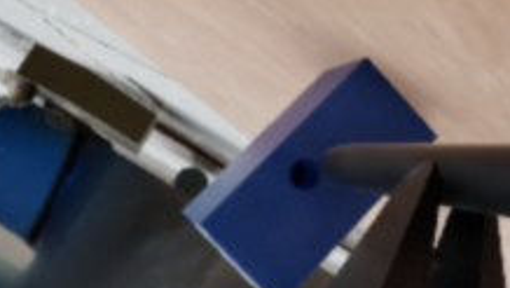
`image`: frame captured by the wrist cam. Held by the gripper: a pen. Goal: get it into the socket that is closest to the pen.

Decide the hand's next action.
Move the pen 0.28 cm toward the bottom of the picture and 0.12 cm toward the viewer. Then push it straight in.
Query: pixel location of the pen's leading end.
(316, 163)
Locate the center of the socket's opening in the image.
(304, 174)
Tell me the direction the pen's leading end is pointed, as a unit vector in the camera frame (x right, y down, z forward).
[-0.26, 0.07, 0.96]
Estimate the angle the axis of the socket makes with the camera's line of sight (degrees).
17°
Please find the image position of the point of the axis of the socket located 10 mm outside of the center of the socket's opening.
(317, 176)
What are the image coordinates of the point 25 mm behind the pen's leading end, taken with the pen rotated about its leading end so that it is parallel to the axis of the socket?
(355, 166)
